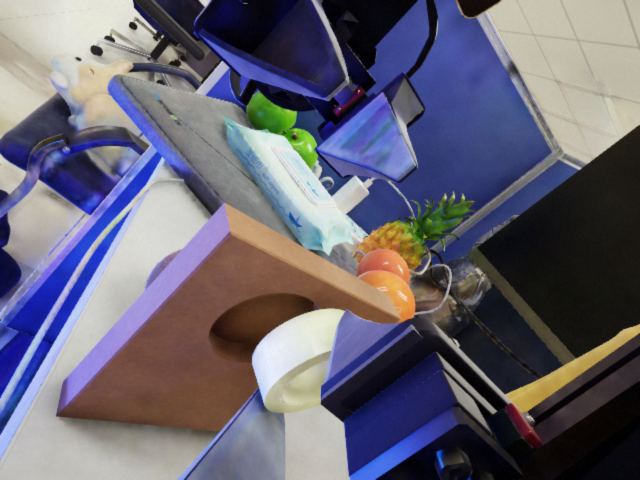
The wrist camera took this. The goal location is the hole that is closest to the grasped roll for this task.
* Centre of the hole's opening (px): [266, 330]
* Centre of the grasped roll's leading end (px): [304, 343]
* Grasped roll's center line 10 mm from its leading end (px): [314, 363]
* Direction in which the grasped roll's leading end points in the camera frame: [-0.39, -0.66, 0.64]
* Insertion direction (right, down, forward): [-0.29, -0.64, 0.71]
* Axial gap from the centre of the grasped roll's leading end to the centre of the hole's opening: 12.3 mm
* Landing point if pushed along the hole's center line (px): [297, 319]
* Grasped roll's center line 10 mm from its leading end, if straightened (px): [311, 363]
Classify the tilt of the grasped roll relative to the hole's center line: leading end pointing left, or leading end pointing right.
Left
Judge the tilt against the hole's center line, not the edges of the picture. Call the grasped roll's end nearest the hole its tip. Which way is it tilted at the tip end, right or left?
left
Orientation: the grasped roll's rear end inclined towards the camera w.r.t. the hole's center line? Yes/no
No
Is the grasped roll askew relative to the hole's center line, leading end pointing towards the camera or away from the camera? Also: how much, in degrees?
4° towards
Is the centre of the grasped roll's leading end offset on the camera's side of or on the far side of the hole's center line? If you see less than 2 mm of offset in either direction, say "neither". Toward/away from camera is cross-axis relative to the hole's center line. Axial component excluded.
neither
